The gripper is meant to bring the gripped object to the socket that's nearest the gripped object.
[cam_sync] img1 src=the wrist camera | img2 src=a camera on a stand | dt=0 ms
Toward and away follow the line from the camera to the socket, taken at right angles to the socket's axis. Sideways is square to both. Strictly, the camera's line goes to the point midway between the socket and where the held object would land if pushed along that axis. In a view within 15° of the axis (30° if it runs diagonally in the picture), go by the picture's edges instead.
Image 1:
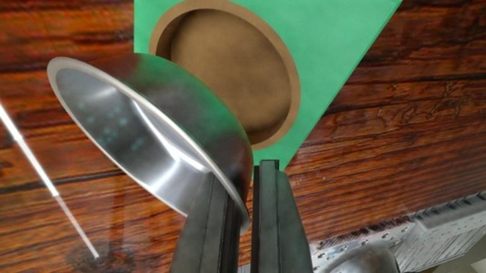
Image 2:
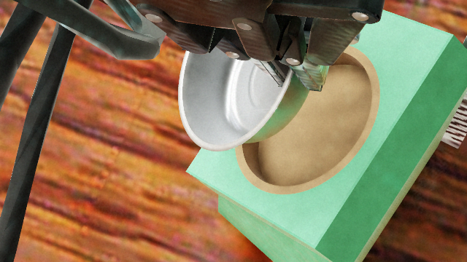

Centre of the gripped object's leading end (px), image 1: [189, 120]
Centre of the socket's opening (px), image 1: [218, 88]
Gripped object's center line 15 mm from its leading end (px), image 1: [161, 149]
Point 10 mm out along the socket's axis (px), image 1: [208, 99]
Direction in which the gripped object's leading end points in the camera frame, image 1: [0.52, -0.68, 0.51]
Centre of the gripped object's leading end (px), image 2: [274, 77]
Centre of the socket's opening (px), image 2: [304, 116]
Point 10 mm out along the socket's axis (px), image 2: [292, 106]
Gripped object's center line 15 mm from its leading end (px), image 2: [247, 66]
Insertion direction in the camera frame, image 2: [0.58, 0.46, 0.68]
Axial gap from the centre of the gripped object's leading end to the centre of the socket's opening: 30 mm
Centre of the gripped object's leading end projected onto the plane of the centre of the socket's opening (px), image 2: [312, 110]
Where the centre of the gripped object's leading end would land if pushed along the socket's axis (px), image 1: [224, 83]
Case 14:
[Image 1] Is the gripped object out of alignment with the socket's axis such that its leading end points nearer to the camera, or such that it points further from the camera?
Nearer
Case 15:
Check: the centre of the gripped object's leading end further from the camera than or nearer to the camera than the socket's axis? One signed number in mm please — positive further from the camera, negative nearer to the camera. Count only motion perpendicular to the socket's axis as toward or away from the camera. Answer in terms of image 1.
-4
